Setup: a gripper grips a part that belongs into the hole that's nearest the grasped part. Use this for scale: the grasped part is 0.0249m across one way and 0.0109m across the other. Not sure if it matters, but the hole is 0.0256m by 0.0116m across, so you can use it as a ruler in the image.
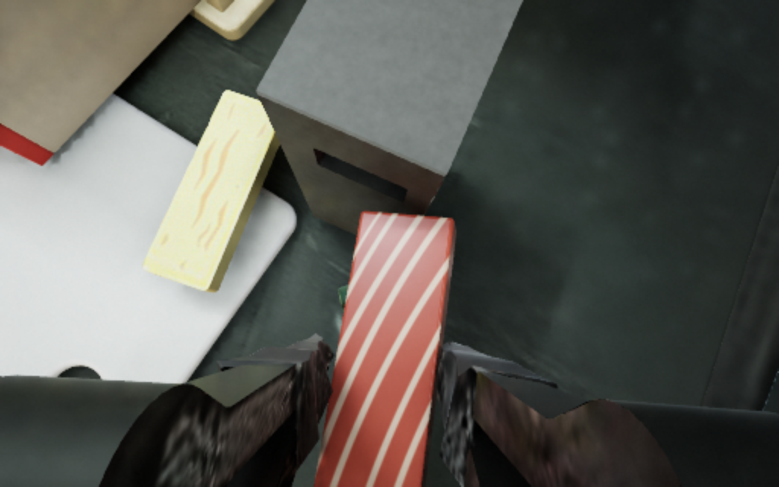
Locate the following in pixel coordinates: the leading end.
[409, 219]
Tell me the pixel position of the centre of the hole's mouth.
[360, 176]
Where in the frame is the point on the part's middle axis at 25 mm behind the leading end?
[396, 311]
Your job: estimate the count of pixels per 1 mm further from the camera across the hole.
1.2
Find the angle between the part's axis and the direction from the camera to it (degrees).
74
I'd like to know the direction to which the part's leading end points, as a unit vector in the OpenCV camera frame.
[0.15, -0.96, 0.22]
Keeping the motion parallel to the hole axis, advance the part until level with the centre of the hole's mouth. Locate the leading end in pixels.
[414, 208]
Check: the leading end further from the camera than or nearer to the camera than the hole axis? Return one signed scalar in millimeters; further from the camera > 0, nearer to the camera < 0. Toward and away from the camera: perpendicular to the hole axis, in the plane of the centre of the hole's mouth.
4.8
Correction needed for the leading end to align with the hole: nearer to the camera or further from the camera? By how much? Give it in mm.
4.8 mm nearer
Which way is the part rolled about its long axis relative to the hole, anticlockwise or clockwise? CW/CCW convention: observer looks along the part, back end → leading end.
Anticlockwise
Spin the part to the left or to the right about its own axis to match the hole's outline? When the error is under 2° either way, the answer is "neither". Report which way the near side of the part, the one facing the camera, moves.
Right
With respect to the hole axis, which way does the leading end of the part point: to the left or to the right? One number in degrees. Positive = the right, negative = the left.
-15
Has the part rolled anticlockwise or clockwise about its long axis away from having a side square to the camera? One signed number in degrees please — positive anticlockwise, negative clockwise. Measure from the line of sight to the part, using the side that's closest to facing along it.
12
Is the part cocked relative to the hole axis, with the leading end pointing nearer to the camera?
No
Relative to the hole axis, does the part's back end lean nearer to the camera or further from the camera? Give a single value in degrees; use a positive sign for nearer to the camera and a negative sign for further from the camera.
3
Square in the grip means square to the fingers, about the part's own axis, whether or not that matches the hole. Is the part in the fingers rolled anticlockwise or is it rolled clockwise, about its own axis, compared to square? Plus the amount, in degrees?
14° anticlockwise
